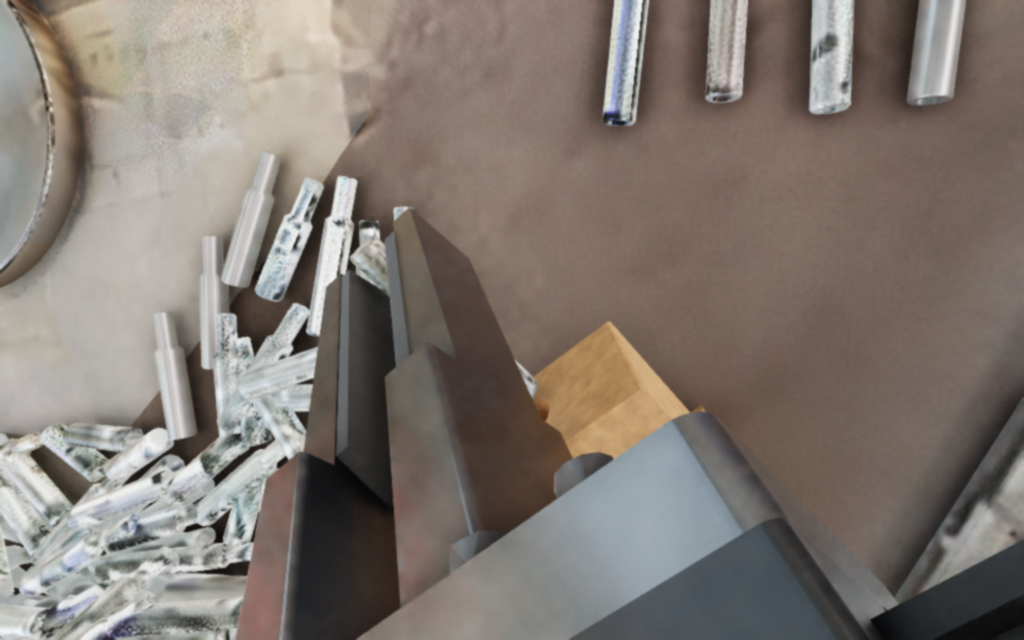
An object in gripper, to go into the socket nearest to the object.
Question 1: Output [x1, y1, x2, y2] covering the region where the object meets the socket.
[460, 350, 600, 490]
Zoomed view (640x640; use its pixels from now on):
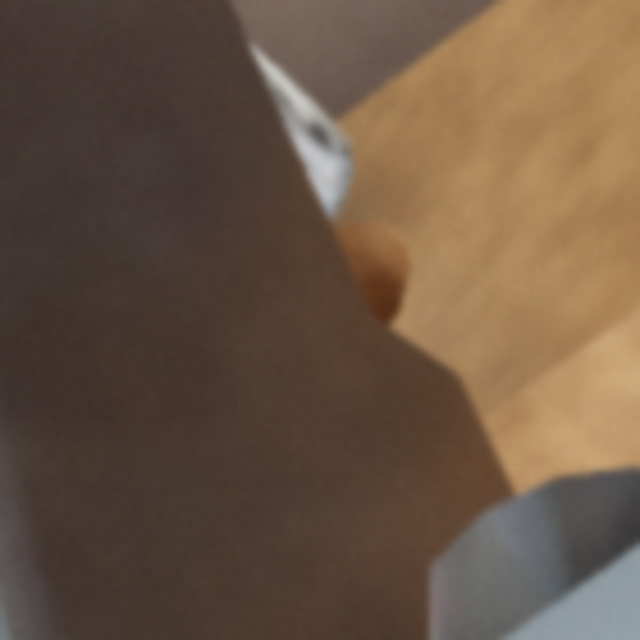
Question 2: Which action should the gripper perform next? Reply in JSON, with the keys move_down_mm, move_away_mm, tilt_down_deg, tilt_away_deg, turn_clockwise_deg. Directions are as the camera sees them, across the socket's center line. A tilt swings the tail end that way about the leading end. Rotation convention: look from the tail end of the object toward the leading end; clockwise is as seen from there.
{"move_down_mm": 2.1, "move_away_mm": -5.5, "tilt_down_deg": 0, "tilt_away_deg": -6, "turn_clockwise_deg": 0}
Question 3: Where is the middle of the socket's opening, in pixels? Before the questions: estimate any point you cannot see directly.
[316, 317]
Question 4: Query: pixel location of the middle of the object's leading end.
[282, 218]
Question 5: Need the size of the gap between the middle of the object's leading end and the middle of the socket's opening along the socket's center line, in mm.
1.2
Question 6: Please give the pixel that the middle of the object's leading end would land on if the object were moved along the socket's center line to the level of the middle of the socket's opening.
[299, 234]
